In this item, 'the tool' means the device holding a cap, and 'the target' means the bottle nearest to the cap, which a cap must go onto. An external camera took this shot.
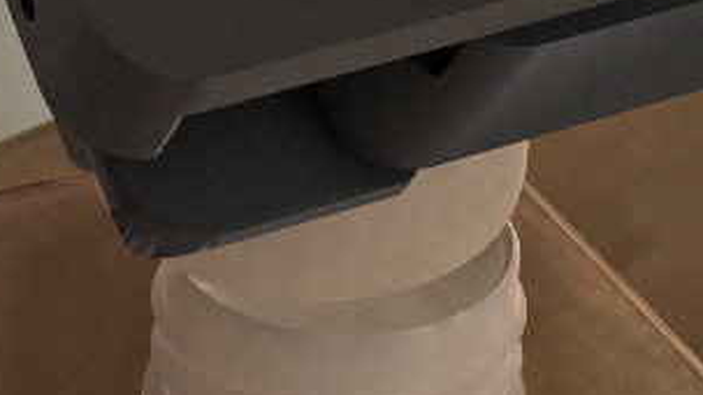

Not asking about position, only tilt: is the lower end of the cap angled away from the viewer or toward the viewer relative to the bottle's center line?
away
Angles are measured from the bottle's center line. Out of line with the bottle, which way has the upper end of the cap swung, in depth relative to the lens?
Toward the lens
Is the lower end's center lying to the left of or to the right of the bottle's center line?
left
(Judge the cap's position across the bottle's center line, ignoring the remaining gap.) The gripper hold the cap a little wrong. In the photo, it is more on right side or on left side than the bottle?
Left side
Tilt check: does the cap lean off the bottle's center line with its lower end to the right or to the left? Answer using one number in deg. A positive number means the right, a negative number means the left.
0.0
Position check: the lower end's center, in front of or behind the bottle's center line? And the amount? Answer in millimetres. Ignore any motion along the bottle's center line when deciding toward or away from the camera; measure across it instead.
in front, 0.8 mm
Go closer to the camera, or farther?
Farther.
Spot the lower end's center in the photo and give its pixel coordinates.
(308, 159)
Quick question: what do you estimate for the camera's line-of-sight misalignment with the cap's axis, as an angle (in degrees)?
51.3 degrees
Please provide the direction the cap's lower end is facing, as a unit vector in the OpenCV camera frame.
[-0.08, 0.71, 0.70]
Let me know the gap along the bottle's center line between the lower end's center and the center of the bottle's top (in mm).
9.0 mm
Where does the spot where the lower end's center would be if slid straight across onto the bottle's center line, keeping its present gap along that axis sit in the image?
(347, 156)
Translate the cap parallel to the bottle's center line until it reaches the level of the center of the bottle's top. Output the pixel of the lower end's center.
(305, 239)
